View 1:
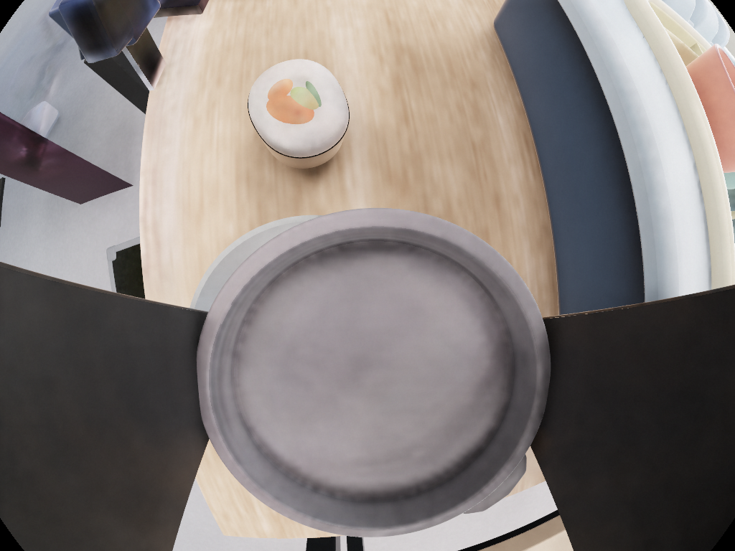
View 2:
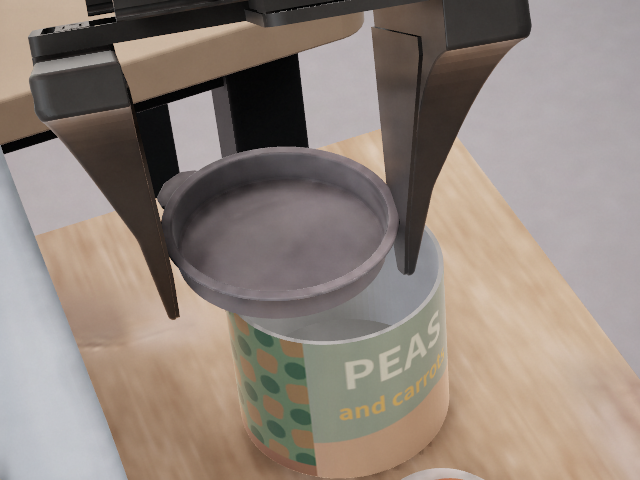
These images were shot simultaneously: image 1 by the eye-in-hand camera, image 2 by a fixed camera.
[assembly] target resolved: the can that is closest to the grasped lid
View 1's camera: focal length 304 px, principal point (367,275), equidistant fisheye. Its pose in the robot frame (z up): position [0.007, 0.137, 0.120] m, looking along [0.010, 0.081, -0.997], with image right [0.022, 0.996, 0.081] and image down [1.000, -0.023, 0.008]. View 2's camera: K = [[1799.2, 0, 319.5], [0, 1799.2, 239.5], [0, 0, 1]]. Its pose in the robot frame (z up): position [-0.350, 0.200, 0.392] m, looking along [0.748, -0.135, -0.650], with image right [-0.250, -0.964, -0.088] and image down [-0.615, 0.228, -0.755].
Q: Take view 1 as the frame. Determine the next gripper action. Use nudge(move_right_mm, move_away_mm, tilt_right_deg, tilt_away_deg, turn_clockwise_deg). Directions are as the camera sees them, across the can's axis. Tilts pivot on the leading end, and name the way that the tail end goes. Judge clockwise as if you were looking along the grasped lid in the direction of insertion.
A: nudge(-12.9, -3.7, 3, 0, 0)
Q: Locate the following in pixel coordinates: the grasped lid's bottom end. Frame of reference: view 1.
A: (375,387)
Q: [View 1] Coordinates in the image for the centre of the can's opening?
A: (313,359)
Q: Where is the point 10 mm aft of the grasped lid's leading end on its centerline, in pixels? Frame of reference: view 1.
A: (378,408)
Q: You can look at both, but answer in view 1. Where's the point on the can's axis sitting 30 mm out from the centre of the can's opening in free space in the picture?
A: (293,422)
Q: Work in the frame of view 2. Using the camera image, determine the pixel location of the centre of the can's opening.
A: (331,267)
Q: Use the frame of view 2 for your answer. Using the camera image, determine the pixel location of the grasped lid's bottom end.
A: (281,247)
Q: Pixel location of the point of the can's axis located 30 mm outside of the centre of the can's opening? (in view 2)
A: (322,185)
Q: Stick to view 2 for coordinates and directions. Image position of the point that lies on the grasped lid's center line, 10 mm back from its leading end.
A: (279,219)
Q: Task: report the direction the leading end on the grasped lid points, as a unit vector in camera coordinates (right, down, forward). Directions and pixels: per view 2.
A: [0.04, 0.77, 0.64]
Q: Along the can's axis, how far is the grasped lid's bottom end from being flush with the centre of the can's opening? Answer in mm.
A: 8.1 mm
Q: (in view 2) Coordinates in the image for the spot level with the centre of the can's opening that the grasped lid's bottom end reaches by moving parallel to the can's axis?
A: (284,268)
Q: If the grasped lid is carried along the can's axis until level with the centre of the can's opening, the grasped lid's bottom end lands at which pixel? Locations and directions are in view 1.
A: (371,374)
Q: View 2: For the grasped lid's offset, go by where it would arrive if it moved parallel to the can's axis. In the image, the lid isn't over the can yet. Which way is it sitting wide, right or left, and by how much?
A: Left, 13.3 mm
